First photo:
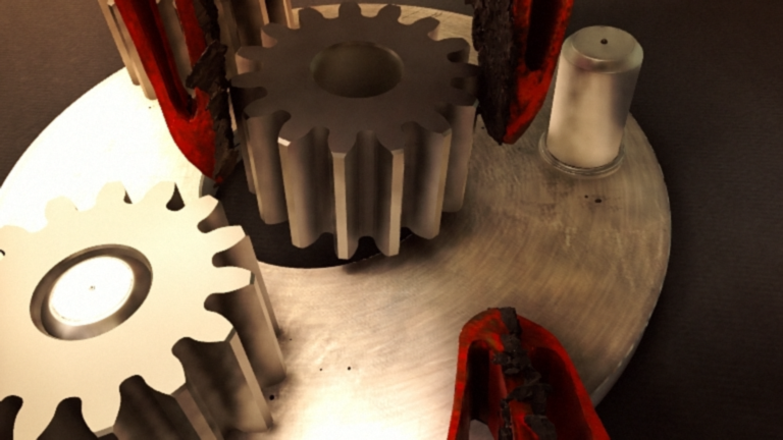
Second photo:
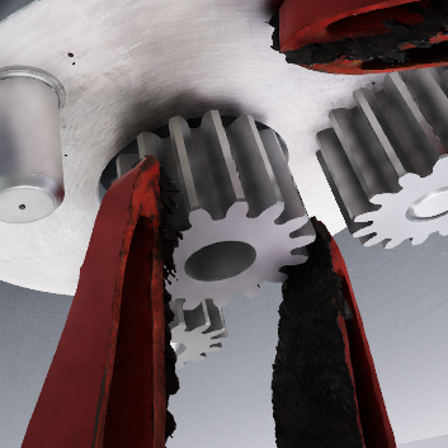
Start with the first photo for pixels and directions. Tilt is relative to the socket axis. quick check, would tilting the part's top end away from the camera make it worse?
no

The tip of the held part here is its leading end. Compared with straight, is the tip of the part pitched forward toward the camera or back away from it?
The tip is pitched back away from the camera.

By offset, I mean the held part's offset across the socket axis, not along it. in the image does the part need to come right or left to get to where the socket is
left

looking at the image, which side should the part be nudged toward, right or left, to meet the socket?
left

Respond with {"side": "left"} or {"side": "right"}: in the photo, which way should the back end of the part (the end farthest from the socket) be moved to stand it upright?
{"side": "left"}

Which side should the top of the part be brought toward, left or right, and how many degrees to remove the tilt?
Left, 4°

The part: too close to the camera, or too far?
Too close

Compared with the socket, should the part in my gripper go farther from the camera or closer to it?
It should go farther from the camera.

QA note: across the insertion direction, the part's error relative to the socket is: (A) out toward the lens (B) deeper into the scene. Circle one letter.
A
